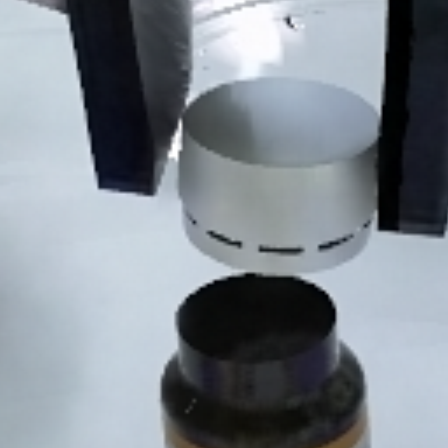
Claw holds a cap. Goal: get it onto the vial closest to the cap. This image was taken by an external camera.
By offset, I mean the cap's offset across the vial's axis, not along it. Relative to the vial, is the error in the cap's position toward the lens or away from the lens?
Away from the lens

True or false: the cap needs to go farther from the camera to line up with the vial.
False

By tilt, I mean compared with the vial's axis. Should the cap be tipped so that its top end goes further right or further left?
left

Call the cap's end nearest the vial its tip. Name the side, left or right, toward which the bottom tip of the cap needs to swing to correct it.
right

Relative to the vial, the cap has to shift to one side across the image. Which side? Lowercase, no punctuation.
left
